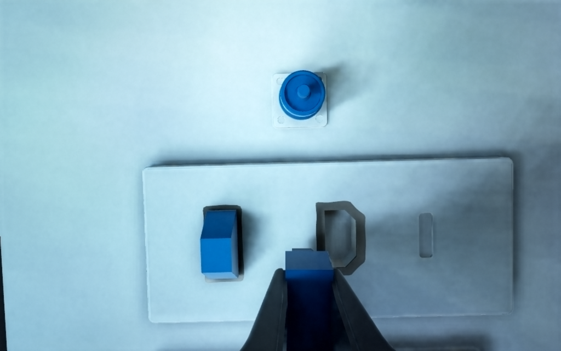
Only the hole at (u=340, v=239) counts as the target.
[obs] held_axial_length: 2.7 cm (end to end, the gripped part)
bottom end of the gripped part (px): (304, 275)
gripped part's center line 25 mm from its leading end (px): (308, 308)
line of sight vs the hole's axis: 13°
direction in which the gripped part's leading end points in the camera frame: [0.01, -0.13, 0.99]
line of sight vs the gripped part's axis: 19°

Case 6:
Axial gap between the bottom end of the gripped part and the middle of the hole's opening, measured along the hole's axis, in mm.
Unclear from nearly end-on: probably 1 to 18 mm. A side view would settle it.
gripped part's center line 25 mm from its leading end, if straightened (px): (309, 301)
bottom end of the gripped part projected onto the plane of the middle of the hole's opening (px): (303, 268)

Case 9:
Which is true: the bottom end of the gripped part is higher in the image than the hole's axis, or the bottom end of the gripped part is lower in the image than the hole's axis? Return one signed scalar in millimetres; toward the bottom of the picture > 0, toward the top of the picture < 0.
9.3

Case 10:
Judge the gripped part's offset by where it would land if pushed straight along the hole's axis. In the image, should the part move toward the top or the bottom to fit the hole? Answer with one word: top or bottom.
top

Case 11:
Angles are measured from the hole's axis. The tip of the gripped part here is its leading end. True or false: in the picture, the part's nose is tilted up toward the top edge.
True
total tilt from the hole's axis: 4°
